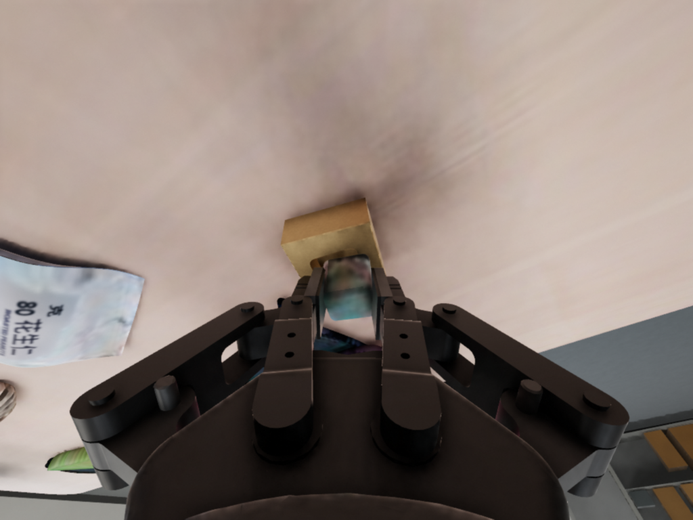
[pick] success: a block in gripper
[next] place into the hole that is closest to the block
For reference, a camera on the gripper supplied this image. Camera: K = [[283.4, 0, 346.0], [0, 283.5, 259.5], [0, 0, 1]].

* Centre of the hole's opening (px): [338, 271]
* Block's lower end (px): [349, 270]
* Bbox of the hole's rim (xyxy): [306, 246, 367, 291]
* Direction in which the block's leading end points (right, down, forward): [0.01, -0.71, 0.71]
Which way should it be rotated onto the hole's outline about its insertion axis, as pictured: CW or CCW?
CCW
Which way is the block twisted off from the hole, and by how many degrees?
Clockwise, 5°
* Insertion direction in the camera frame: [-0.05, -0.69, 0.72]
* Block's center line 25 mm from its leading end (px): [348, 306]
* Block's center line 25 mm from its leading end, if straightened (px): [352, 305]
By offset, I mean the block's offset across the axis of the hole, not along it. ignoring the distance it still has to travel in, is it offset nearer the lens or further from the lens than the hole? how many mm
nearer the lens, 1.3 mm
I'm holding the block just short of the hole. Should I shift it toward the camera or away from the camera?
I should shift it away from the camera.
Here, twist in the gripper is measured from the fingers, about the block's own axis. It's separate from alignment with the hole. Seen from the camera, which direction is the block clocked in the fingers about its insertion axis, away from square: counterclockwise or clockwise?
counterclockwise
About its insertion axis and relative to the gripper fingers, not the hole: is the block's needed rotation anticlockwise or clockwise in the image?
clockwise
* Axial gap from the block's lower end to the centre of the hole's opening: 1.2 mm
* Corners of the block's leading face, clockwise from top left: [323, 257], [367, 251], [373, 282], [333, 287]
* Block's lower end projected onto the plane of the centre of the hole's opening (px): [349, 268]
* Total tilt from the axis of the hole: 4 deg
